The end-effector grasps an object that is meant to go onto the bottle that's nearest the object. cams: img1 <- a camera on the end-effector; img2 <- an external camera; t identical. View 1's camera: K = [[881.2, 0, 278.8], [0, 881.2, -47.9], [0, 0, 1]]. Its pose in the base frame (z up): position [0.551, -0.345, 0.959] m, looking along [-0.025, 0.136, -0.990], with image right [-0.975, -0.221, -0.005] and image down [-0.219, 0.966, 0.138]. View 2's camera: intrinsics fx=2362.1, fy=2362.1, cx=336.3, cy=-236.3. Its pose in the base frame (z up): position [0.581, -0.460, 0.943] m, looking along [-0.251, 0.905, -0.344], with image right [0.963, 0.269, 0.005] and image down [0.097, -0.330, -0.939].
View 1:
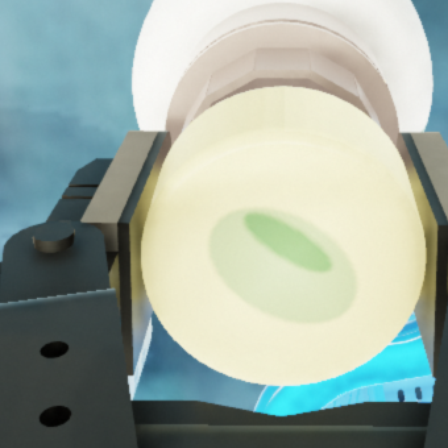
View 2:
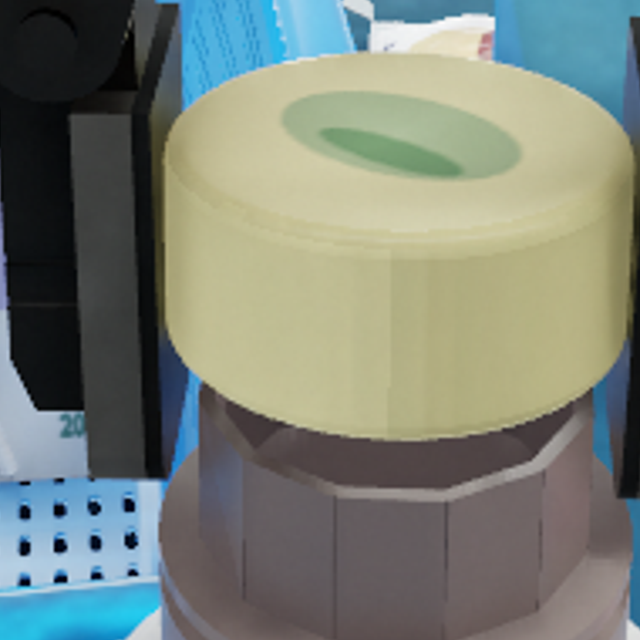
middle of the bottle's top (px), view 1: (282, 170)
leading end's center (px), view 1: (283, 201)
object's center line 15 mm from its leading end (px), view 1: (283, 254)
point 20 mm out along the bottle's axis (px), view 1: (282, 226)
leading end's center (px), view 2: (395, 324)
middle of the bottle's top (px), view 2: (396, 375)
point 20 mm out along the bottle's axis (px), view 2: (399, 171)
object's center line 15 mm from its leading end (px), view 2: (398, 166)
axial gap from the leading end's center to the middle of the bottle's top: 0.0025 m
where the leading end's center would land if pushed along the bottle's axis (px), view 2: (395, 348)
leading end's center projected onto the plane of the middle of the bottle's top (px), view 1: (283, 195)

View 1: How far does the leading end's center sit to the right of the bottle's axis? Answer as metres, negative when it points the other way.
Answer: 0.0002

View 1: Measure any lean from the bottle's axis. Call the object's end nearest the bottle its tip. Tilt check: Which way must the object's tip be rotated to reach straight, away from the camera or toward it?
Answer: The tip must be rotated 5° away from the camera.

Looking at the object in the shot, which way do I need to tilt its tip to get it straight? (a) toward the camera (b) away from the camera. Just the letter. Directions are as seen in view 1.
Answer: b

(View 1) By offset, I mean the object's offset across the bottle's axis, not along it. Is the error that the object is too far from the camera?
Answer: Yes

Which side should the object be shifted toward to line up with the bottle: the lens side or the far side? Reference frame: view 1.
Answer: the lens side

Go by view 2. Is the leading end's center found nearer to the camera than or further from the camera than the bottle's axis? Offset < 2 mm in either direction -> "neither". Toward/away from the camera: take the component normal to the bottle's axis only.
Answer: further

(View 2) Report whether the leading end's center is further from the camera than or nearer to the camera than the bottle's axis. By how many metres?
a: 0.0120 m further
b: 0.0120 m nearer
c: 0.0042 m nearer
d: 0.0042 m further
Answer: d
